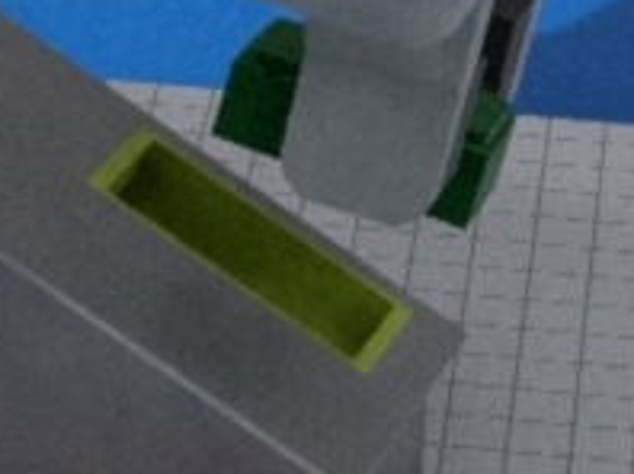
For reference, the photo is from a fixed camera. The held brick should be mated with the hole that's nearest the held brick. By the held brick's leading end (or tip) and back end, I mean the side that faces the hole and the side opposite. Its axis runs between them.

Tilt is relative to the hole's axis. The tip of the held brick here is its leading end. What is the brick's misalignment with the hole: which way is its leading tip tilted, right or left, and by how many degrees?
Right, 15 degrees
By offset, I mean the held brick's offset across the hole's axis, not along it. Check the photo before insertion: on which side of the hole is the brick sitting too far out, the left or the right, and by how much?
The right, 4.4 mm
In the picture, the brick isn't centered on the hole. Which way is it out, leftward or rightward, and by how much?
Rightward, 4.4 mm
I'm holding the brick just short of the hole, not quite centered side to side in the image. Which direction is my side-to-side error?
Rightward.
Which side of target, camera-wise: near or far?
Near.
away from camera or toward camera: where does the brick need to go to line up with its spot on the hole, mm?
away from camera, 2.2 mm
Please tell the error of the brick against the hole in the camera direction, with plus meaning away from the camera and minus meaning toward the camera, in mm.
-2.2 mm
